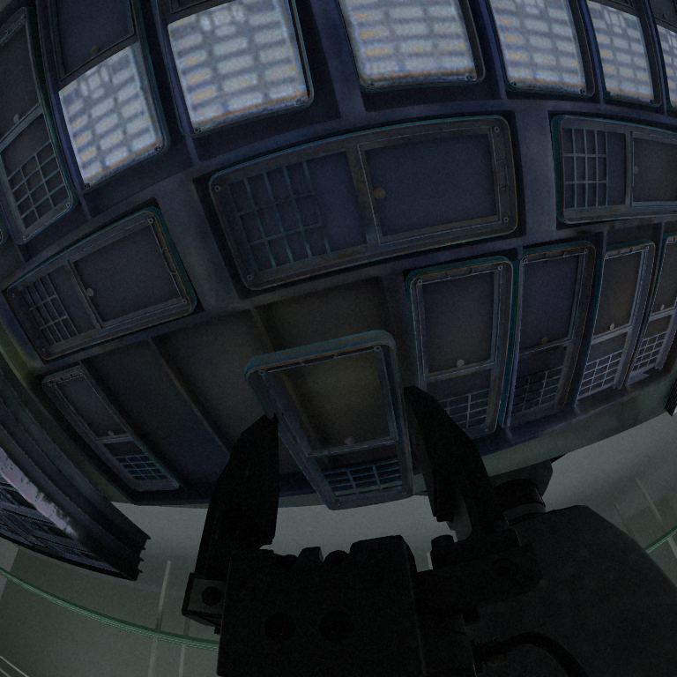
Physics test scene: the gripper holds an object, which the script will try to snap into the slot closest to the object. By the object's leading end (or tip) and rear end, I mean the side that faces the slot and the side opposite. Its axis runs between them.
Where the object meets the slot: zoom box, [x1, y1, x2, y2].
[180, 170, 600, 590]
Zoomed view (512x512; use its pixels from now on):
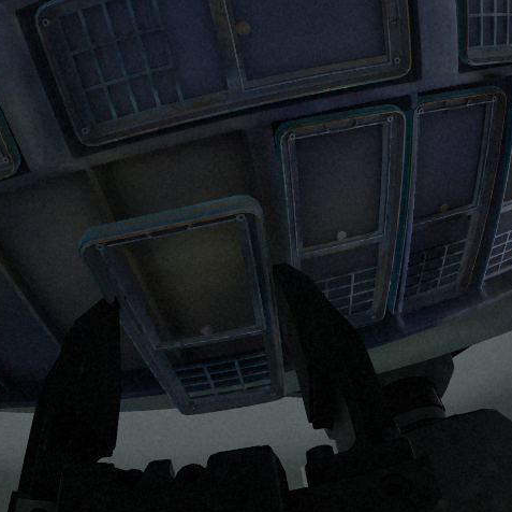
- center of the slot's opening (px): (211, 281)
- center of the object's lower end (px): (208, 331)
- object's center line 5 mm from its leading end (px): (209, 341)
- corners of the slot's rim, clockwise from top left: (90, 167), (245, 124), (289, 351), (189, 373)
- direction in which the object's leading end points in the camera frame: [-0.06, -0.61, 0.79]
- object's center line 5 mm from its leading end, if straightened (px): (209, 341)
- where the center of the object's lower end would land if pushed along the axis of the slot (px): (202, 277)

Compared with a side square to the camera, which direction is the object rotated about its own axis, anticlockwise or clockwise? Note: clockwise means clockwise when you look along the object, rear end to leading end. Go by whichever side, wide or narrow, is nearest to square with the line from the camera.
anticlockwise

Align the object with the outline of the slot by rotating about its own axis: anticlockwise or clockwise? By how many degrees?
2° anticlockwise

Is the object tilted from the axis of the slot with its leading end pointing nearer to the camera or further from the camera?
nearer

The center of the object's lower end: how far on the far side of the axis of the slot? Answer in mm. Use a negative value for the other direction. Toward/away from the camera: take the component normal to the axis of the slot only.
-3.1

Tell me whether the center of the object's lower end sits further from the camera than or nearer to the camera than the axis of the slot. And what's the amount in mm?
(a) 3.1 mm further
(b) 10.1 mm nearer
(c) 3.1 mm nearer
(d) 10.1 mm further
c
